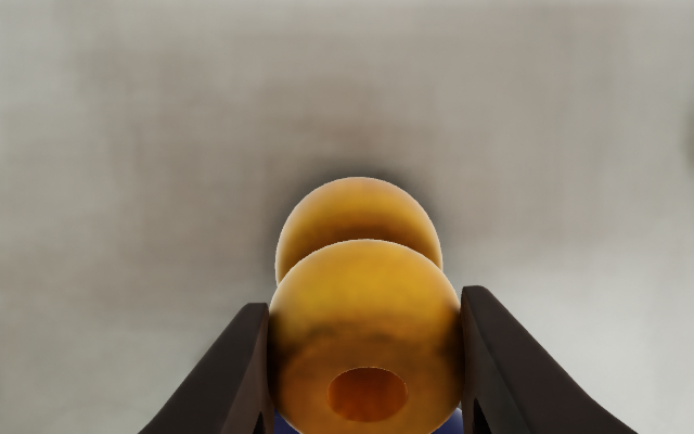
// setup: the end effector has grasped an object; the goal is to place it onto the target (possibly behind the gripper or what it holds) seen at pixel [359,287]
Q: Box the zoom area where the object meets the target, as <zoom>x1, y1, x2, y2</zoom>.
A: <zoom>140, 64, 510, 434</zoom>
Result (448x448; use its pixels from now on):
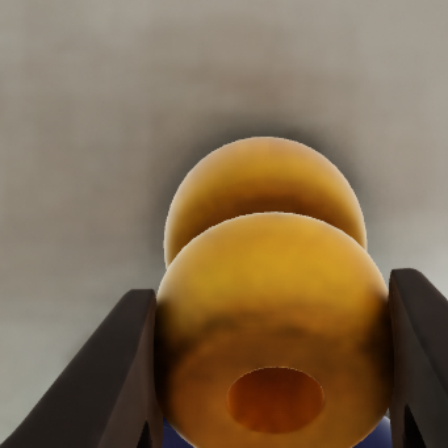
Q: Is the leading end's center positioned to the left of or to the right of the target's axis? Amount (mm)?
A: Right, 0.6 mm
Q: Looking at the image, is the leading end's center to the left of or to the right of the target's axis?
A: Right
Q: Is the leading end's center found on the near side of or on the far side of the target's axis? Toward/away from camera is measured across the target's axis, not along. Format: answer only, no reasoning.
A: Near side
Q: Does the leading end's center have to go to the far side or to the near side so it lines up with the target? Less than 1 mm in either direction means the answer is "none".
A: Far side
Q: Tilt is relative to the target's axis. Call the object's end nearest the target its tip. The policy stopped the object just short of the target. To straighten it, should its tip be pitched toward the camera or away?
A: Its tip should be pitched away from the camera.
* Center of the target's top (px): (266, 270)
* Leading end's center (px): (271, 287)
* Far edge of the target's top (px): (269, 351)
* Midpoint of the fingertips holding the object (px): (272, 321)
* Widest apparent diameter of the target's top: 186 px
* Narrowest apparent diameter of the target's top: 166 px
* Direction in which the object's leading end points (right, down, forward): [-0.01, -0.59, 0.81]
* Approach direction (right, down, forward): [0.00, -0.37, 0.93]
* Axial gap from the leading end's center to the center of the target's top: 10.5 mm
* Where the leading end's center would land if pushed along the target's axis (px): (269, 250)
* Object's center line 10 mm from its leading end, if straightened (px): (273, 328)
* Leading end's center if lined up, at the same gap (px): (267, 308)
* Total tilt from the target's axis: 14.2°
